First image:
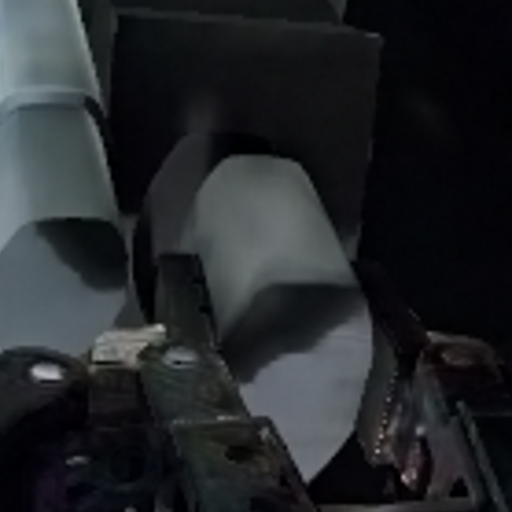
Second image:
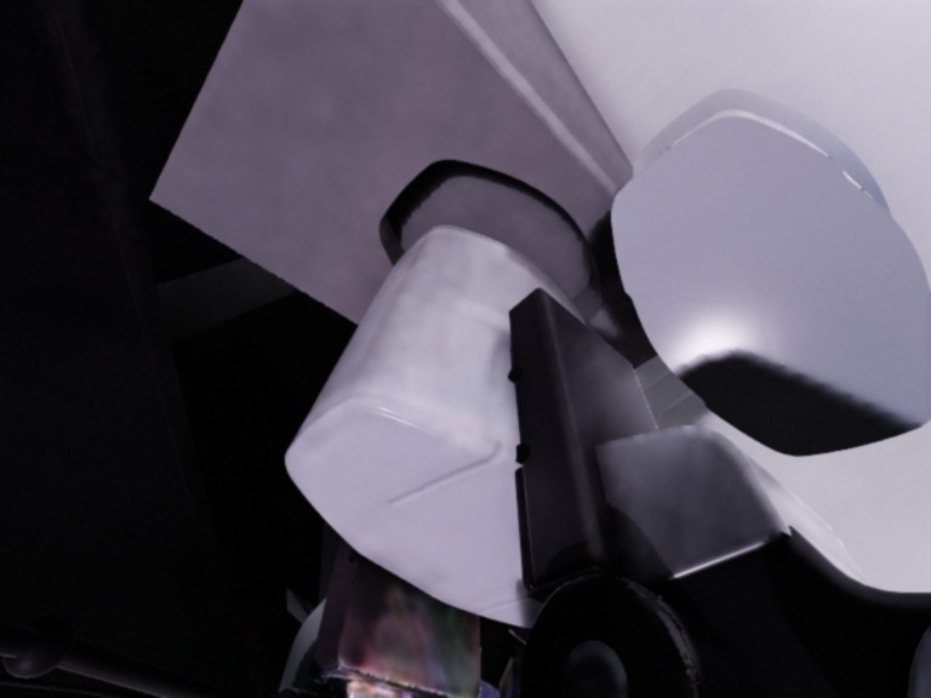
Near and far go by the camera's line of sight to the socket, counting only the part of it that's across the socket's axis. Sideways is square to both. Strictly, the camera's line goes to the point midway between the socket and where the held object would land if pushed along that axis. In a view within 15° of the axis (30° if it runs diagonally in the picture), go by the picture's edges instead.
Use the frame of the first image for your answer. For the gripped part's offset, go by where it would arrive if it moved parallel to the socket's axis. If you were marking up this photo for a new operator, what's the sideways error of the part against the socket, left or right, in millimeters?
Right, 4.7 mm
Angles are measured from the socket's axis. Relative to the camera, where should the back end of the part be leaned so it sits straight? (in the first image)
Toward the camera
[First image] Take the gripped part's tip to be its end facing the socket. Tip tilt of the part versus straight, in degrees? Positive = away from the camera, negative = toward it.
-11°
